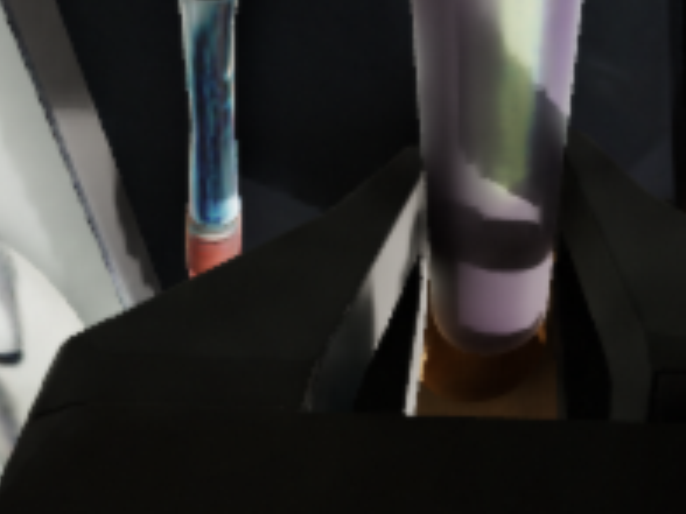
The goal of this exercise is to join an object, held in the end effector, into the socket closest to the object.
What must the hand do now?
Tilt the object's back end 6° to the left and 4° further from the camera, pivoting on its leading end. Shift the object 3.0 mm to the left and 2.7 mm nearer to the camera. Then push it straight in.
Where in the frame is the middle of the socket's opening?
(474, 337)
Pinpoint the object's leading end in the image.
(487, 303)
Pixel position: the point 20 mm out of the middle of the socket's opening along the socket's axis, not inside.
(458, 269)
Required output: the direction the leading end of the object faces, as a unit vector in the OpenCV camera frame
[-0.05, 0.50, 0.86]
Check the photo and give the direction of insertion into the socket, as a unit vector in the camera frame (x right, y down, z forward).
[0.07, 0.54, 0.84]
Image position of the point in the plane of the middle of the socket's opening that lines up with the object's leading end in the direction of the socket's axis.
(490, 318)
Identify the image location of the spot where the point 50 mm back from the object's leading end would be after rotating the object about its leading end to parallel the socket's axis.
(441, 90)
